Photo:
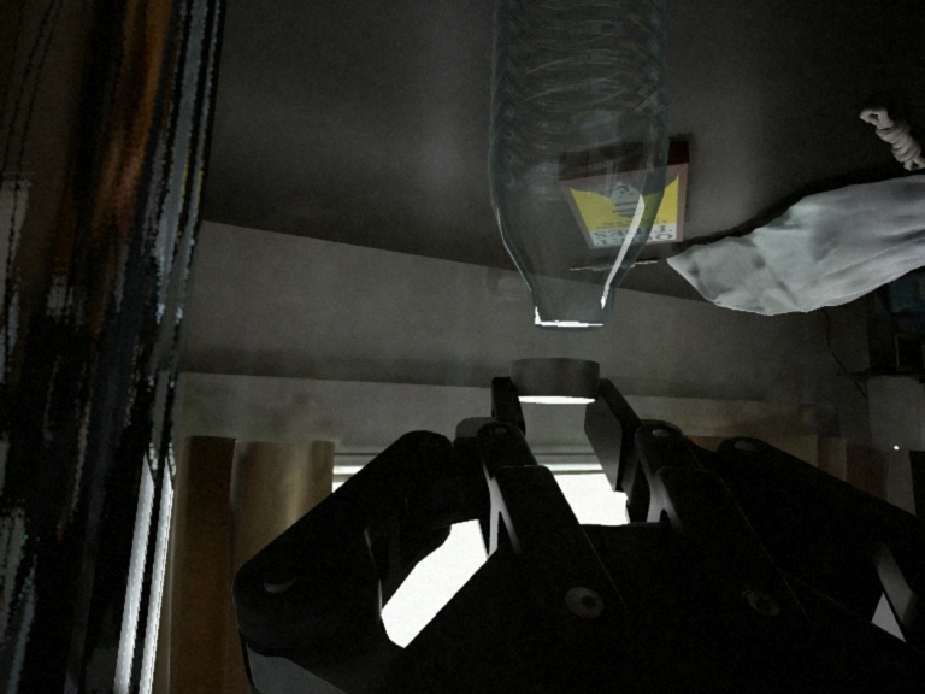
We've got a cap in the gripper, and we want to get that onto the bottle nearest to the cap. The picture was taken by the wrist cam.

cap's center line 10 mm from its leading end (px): (553, 394)
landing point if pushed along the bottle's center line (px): (554, 326)
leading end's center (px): (554, 364)
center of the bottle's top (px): (572, 325)
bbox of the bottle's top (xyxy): [534, 318, 611, 332]

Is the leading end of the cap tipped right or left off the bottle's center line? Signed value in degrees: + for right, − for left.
0

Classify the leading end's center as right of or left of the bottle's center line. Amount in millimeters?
left, 6.0 mm

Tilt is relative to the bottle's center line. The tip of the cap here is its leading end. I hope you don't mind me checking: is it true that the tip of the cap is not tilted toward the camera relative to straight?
Yes
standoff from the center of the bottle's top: 13.0 mm

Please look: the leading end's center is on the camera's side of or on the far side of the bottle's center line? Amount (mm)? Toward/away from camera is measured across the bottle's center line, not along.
Can't tell exactly from this view: probably between 7.0 mm to the camera's side and 3.0 mm to the far side. A closer look or another angle would help.
